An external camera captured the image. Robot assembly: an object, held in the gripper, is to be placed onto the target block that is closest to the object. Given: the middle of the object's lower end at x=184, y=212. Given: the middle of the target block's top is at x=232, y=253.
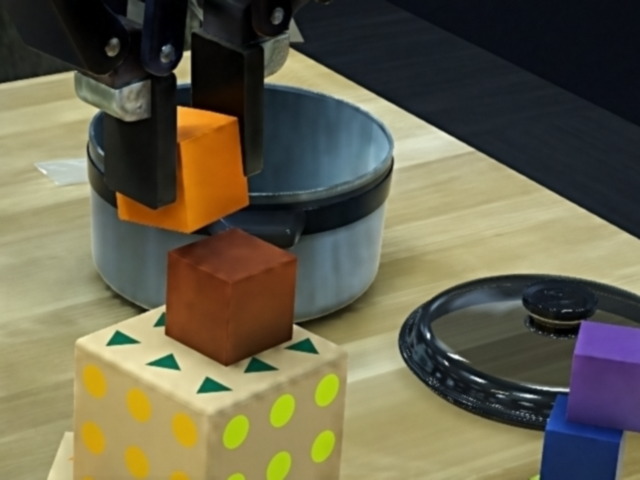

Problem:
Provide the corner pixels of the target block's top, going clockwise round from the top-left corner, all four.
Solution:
x=166, y=250, x=234, y=226, x=299, y=255, x=230, y=282
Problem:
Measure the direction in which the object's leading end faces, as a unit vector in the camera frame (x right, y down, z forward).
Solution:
[0.07, 0.94, 0.34]
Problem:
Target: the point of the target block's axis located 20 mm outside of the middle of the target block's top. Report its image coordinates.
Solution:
x=236, y=185
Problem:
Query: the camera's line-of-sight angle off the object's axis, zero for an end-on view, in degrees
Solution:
70.9°
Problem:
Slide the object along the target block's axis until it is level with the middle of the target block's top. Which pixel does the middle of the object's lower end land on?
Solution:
x=183, y=240
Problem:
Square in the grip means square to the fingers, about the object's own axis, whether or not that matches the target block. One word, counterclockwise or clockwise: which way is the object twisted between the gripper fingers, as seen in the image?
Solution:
counterclockwise
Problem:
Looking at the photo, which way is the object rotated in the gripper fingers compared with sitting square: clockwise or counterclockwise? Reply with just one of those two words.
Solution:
counterclockwise
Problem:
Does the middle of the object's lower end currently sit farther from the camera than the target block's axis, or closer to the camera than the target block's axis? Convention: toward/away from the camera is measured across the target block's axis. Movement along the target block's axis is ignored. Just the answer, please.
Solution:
Farther
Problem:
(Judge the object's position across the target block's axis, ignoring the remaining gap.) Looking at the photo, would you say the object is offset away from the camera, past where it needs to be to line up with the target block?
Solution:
Yes
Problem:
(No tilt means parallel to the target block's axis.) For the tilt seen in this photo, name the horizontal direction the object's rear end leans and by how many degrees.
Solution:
Left, 7.4°
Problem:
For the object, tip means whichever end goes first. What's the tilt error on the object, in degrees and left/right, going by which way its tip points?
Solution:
7.4° right
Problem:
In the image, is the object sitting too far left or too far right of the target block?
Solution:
Left
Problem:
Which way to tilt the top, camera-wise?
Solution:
Toward the camera.
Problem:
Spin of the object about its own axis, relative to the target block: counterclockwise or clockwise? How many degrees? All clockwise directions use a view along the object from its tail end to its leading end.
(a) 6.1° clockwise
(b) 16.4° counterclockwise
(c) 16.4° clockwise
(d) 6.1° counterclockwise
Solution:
d
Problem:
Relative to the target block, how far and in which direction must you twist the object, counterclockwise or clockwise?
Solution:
Twist it 6.1° clockwise.
